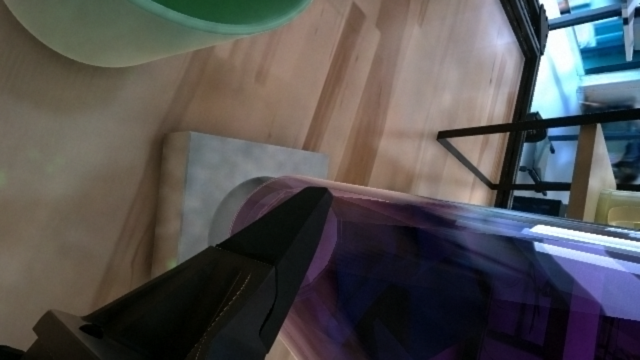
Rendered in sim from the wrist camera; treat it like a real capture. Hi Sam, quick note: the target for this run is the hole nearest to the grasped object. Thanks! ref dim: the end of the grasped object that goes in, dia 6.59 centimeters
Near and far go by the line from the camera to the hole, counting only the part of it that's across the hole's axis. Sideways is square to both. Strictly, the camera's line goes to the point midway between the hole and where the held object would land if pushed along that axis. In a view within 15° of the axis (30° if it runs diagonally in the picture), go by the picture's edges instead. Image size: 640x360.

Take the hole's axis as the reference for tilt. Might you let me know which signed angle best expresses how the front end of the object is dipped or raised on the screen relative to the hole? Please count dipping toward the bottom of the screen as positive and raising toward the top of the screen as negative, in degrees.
-7.8°
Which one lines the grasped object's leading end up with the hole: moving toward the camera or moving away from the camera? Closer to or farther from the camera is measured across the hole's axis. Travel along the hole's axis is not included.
Away
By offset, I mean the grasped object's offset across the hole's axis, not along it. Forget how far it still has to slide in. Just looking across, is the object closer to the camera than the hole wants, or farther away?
closer
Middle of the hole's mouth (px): (263, 233)
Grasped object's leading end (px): (284, 234)
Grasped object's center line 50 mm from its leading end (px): (353, 275)
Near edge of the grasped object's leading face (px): (232, 216)
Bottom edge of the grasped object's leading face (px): (259, 292)
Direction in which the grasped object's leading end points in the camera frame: [-0.61, -0.19, 0.77]
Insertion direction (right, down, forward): [-0.68, -0.07, 0.73]
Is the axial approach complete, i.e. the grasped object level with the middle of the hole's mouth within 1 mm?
No
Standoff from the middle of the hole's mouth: 28.1 mm
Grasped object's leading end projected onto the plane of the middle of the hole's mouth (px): (254, 225)
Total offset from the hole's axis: 8.2 mm
